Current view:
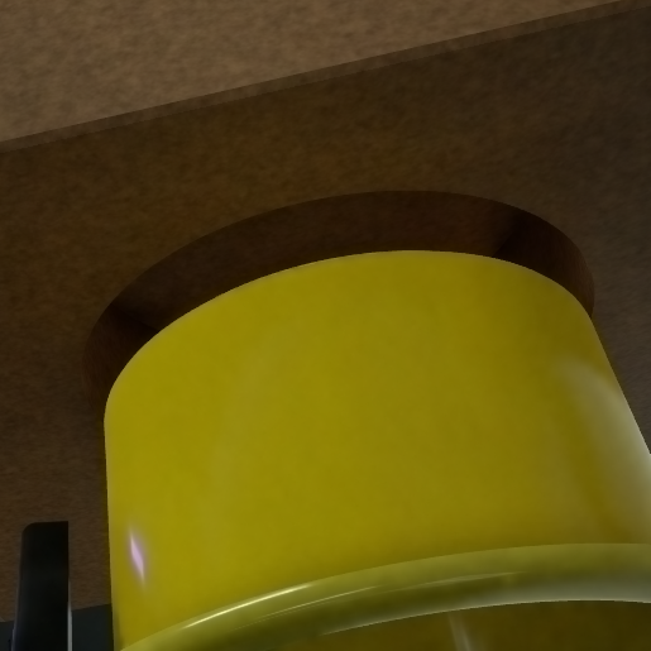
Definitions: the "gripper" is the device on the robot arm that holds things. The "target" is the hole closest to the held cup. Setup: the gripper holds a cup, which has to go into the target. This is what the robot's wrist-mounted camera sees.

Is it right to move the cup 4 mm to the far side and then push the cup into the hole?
Yes. It's already straight, so go ahead.
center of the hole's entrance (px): (335, 358)
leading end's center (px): (343, 386)
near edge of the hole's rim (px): (300, 202)
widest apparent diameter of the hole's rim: 520 px
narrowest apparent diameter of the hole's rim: 269 px
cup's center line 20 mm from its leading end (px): (372, 513)
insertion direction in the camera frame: [-0.10, -0.81, 0.58]
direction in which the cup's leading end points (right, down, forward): [-0.10, -0.81, 0.58]

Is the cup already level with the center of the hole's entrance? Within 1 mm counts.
no
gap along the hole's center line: 7 mm
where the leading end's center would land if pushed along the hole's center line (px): (334, 346)
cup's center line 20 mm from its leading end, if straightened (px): (371, 513)
